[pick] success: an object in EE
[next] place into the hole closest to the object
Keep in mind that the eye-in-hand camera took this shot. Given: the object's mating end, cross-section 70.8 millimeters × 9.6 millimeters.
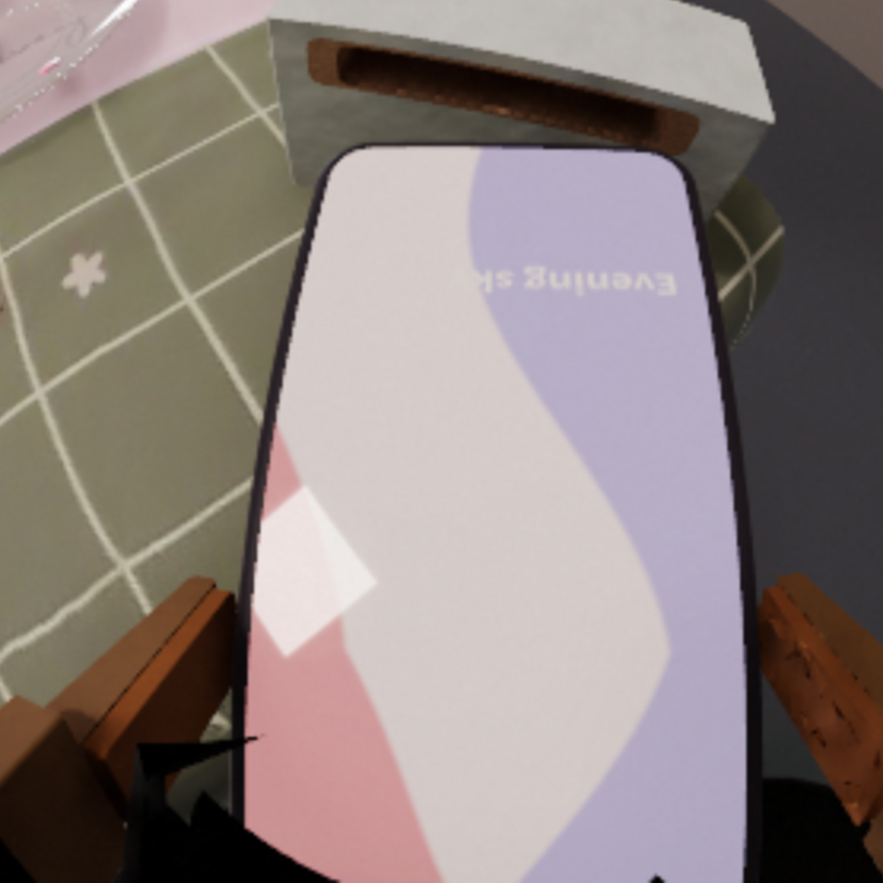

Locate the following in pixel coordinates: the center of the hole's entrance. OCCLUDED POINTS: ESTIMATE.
(501, 93)
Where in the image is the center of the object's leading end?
(507, 153)
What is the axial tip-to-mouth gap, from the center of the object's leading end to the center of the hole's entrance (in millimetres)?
16.1
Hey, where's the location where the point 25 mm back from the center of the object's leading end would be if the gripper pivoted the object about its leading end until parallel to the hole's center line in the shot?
(487, 258)
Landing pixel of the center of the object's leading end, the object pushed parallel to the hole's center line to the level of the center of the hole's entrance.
(517, 101)
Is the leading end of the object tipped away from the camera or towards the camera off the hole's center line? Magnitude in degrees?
1° towards
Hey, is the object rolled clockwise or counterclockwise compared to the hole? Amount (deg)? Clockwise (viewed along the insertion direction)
9° counterclockwise
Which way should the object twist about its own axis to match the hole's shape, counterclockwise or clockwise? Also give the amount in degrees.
9° clockwise
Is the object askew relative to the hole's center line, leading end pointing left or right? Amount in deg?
6° left
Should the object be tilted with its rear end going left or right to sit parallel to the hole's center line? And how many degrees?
6° left
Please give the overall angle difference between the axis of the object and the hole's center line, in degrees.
6
